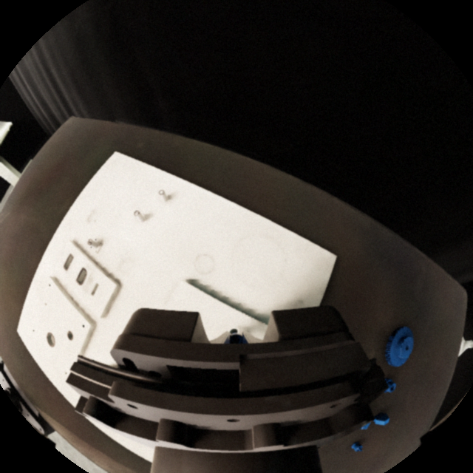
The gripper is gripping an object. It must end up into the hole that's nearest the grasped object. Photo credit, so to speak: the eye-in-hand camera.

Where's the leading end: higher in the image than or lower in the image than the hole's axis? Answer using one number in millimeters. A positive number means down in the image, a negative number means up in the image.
+1.5
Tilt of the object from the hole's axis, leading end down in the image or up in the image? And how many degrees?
1° down
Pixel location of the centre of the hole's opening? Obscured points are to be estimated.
(234, 333)
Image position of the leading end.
(235, 336)
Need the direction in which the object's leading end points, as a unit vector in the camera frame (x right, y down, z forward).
[-0.04, 0.35, 0.94]
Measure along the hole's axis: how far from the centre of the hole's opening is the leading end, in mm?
Can't tell exactly from nearly end-on: about 4 to 25 mm. A look from the side would settle it.
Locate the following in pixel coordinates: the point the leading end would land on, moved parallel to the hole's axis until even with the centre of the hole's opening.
(234, 334)
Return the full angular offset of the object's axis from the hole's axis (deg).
1
